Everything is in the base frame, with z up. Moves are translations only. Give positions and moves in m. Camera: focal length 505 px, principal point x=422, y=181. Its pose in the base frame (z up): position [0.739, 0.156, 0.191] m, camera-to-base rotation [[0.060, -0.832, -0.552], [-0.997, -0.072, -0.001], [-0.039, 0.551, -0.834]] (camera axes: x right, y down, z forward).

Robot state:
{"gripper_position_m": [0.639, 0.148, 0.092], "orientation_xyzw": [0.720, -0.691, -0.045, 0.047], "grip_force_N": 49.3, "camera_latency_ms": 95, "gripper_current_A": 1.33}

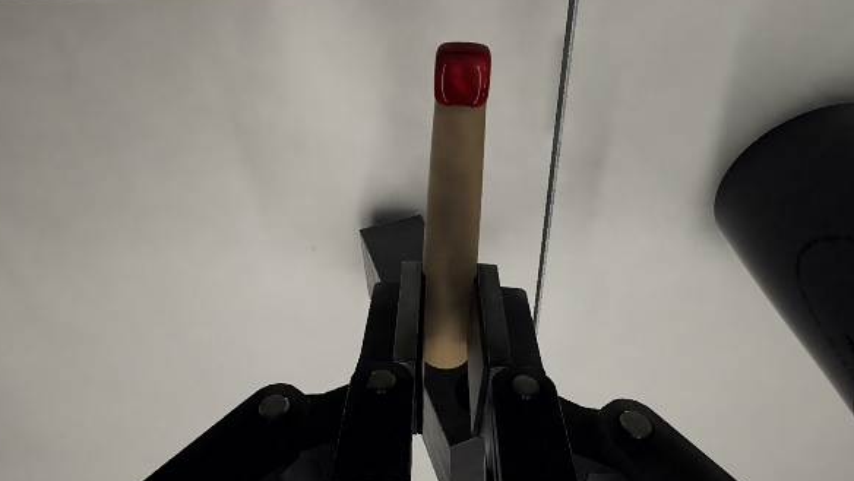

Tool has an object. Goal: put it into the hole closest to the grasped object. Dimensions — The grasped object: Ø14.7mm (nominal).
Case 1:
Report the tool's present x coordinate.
0.639
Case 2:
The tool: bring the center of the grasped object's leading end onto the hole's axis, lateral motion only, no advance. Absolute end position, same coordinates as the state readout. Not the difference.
[0.640, 0.138, 0.088]
